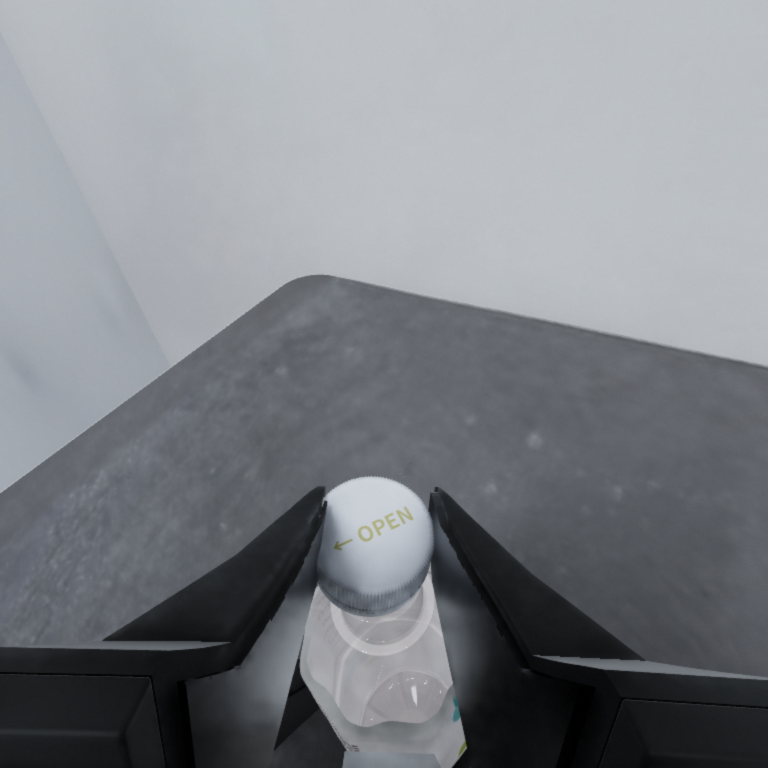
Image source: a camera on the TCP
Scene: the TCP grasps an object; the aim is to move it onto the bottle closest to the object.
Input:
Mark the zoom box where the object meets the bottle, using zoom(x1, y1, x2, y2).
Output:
zoom(270, 440, 500, 670)
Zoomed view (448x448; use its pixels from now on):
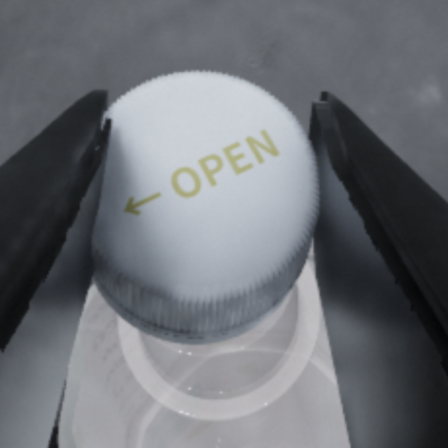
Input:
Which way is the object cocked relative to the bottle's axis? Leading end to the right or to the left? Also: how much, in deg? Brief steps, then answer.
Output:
Leading end at (195, 224)
10 mm back along its center line: (198, 191)
If it were straight, that would be at (186, 185)
The difference has a component of 10.7 px to the right
At about 8.02 px/mm, that's 10.7 / 8.02 = 1.3 mm
Its back end leans asin(1.3 / 10) = 7° that way, so its leading end points to the left
Answer: 7 degrees left
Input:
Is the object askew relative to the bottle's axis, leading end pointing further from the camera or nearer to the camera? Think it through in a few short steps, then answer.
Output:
Leading end at (195, 224)
10 mm back along its center line: (198, 191)
If it were straight, that would be at (186, 185)
The difference has a component of 8.0 px nearer to the camera
At about 7.22 px/mm, that's 8.0 / 7.22 = 1.1 mm
Its back end leans asin(1.1 / 10) = 6° that way, so its leading end points further from the camera
Answer: further
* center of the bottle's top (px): (209, 265)
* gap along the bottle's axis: 12.5 mm
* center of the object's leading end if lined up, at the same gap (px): (199, 222)
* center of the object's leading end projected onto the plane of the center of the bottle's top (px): (205, 267)
